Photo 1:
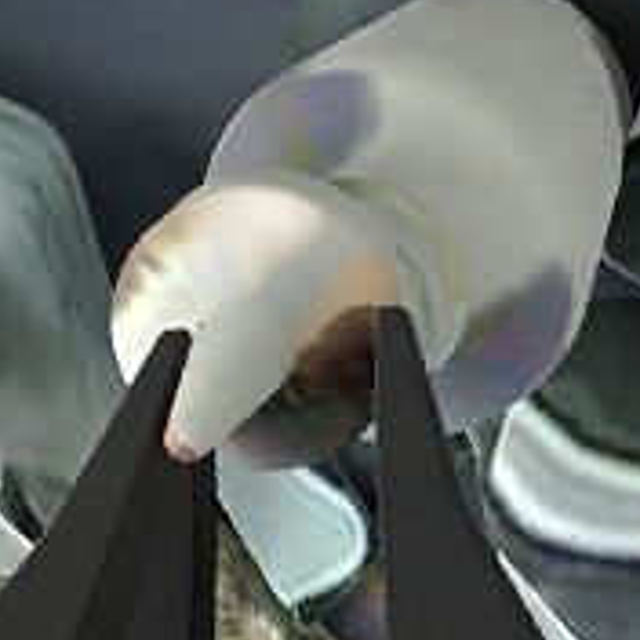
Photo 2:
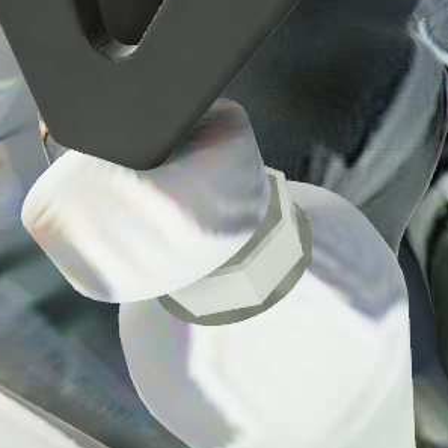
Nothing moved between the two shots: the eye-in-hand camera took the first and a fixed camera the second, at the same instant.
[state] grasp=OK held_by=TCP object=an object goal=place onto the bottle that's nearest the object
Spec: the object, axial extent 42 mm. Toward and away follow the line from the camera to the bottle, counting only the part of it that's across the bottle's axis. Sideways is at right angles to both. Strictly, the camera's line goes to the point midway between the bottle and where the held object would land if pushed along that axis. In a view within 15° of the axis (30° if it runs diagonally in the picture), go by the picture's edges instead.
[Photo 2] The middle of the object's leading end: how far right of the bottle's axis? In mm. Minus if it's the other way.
-7.1

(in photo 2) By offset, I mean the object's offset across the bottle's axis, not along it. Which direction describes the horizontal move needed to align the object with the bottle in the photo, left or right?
Right

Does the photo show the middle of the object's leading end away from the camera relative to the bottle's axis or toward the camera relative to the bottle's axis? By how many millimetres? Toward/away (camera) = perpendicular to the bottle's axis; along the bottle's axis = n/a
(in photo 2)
2.5 mm toward

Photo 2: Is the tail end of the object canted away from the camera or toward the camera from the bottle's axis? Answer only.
away

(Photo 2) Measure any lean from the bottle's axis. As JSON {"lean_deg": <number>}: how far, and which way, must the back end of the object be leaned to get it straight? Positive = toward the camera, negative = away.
{"lean_deg": 7}

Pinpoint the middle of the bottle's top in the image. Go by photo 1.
(331, 318)

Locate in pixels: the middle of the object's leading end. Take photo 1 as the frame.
(275, 299)

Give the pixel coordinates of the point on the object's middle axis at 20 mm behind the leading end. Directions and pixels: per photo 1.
(238, 358)

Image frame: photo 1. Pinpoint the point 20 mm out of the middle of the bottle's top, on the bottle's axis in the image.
(283, 381)

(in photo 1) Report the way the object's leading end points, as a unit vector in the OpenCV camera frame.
[0.17, -0.21, 0.96]

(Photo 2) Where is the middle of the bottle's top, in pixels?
(209, 213)

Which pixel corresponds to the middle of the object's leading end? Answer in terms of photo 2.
(166, 219)

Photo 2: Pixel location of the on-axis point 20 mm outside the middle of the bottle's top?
(164, 126)

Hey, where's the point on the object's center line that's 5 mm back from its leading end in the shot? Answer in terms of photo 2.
(154, 196)

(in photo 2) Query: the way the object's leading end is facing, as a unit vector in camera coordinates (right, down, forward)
[0.33, 0.74, 0.58]

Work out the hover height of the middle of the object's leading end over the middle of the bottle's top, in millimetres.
5.8

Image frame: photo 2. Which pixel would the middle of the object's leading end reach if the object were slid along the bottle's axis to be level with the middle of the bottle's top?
(179, 240)

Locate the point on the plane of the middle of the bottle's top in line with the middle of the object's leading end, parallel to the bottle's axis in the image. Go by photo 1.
(289, 284)
